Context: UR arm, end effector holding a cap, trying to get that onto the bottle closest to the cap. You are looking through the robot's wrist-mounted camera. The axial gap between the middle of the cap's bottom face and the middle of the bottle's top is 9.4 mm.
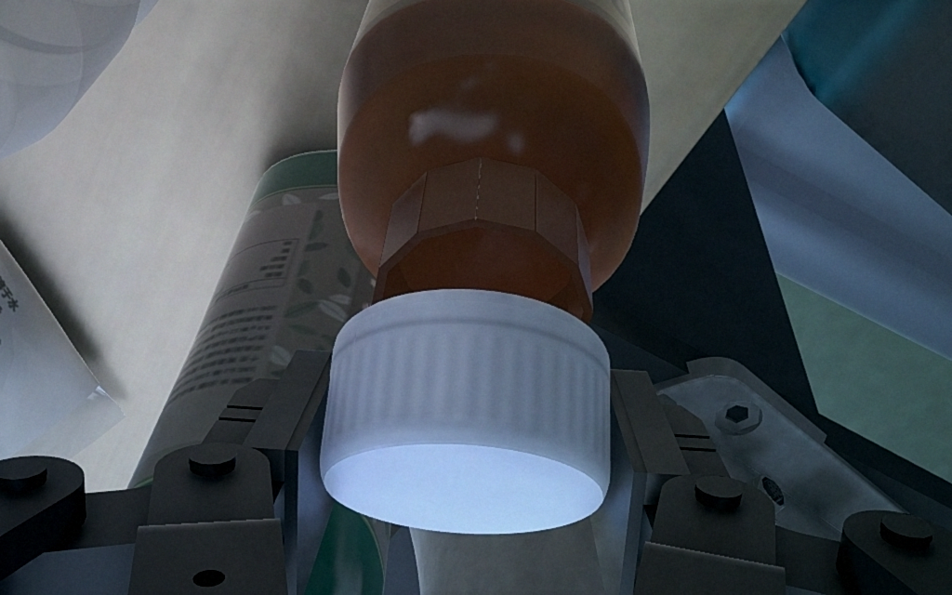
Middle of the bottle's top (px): [480, 312]
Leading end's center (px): [472, 352]
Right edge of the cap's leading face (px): [607, 360]
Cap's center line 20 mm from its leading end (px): [463, 488]
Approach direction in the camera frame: [0.05, -0.60, 0.80]
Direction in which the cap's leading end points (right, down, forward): [0.05, -0.88, 0.48]
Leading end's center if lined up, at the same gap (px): [477, 353]
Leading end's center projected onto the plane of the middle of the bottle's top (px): [475, 311]

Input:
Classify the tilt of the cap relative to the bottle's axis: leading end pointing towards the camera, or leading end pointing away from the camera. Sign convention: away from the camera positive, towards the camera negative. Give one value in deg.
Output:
-24.3
